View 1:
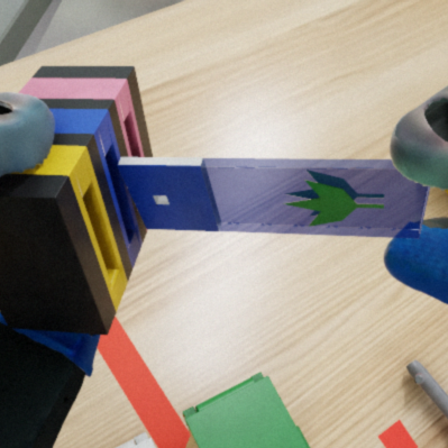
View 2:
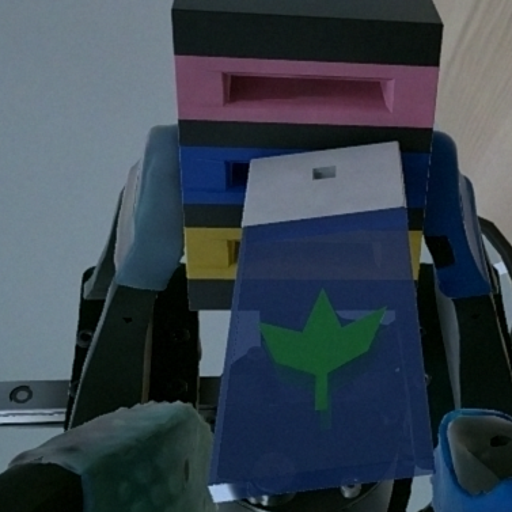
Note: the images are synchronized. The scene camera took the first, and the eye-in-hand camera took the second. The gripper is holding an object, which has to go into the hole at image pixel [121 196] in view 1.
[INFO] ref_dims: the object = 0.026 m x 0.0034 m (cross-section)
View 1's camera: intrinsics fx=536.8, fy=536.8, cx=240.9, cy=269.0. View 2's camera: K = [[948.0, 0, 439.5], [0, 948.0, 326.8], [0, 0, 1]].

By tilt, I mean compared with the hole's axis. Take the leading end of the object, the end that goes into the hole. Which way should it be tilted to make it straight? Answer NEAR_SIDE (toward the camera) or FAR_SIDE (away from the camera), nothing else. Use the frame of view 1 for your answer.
NEAR_SIDE

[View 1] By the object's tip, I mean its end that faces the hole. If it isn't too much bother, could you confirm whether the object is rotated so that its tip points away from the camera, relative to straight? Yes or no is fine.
Yes

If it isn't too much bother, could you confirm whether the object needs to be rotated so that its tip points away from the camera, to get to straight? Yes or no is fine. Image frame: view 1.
No

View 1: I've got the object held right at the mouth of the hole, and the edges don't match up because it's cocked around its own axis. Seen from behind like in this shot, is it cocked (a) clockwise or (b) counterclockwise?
b

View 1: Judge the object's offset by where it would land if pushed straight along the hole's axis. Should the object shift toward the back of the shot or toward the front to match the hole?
Toward the front

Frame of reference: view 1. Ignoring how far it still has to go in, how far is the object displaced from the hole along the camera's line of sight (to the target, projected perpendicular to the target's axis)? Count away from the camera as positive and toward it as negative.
+5.6 mm

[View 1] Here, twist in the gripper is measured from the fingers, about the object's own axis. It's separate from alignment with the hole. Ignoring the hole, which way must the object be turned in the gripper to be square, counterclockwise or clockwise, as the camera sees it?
It must be turned clockwise in the gripper.

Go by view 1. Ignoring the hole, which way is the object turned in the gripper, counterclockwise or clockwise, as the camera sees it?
It's turned counterclockwise in the gripper.
